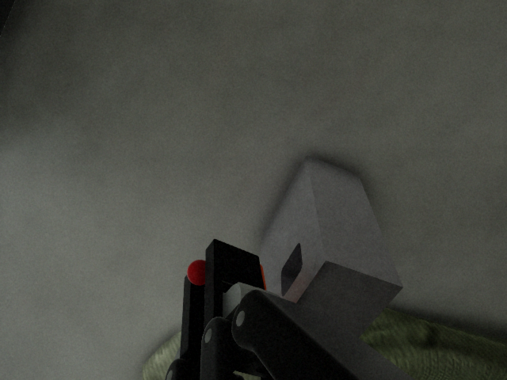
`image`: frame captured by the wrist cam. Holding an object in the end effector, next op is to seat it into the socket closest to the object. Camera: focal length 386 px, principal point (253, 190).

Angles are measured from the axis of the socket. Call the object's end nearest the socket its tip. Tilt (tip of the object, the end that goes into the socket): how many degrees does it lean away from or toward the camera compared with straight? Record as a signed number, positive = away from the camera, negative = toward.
14°

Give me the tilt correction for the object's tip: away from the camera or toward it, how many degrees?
Toward the camera, 14°

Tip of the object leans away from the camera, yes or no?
Yes

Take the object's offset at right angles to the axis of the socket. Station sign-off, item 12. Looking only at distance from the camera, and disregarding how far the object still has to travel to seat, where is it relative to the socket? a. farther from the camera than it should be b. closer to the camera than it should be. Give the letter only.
a

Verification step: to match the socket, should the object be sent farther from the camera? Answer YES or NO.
NO

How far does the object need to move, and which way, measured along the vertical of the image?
13.0 mm toward the top
